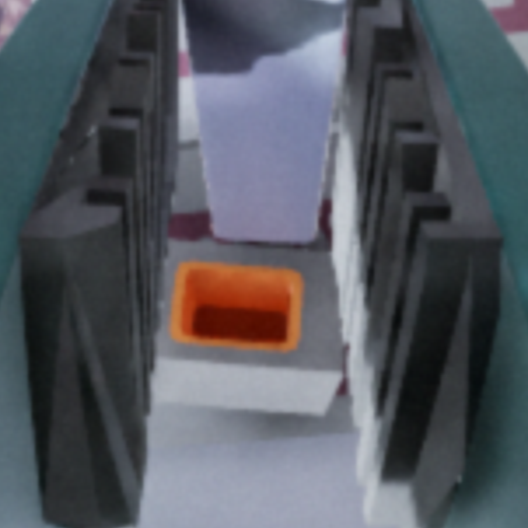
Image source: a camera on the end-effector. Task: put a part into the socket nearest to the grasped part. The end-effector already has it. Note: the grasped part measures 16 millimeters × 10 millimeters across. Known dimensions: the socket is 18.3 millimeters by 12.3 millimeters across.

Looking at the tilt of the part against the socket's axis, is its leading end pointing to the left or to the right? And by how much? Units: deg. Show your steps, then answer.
Leading end at (265, 213)
50 mm back along its center line: (265, 41)
If it were straight, that would be at (270, 40)
The difference has a component of 5.2 px to the left
At about 9.22 px/mm, that's 5.2 / 9.22 = 0.6 mm
Its rear end leans asin(0.6 / 50) = 1° that way, so its leading end points to the right
Answer: 1° right

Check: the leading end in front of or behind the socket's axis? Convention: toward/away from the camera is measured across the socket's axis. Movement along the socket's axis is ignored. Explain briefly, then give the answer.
Leading end at (265, 213), socket at (236, 305)
Gap along the axis ≈ 16.1 mm
Pushed straight in, it lands at (264, 248)
Its miss has a component of 57.3 px away from the viewer
Scale that way ≈ 5.5 px/mm
Offset = 57.3 / 5.5 = 10.4 mm
Answer: behind

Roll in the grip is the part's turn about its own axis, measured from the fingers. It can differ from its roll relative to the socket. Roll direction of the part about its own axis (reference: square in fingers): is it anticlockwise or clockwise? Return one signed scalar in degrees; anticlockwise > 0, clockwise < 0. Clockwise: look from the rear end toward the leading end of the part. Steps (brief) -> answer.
Across its leading end, its midline runs from (214, 211) to (316, 216)
Square in the fingers, that would run from (214, 212) to (316, 214)
So it's rolled about 2° clockwise
Answer: -2

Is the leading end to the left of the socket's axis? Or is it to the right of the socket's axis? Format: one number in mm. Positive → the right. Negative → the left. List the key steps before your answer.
Leading end at (265, 213), socket at (236, 305)
Gap along the axis ≈ 16.1 mm
Pushed straight in, it lands at (264, 248)
Its miss has a component of 28.1 px to the right
Scale that way ≈ 5.84 px/mm
Offset = 28.1 / 5.84 = 4.8 mm
Answer: 4.8

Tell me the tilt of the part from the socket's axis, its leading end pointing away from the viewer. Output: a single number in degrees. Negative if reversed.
0
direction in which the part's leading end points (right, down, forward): [0.00, 0.51, 0.86]
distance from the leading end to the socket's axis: 11.5 mm
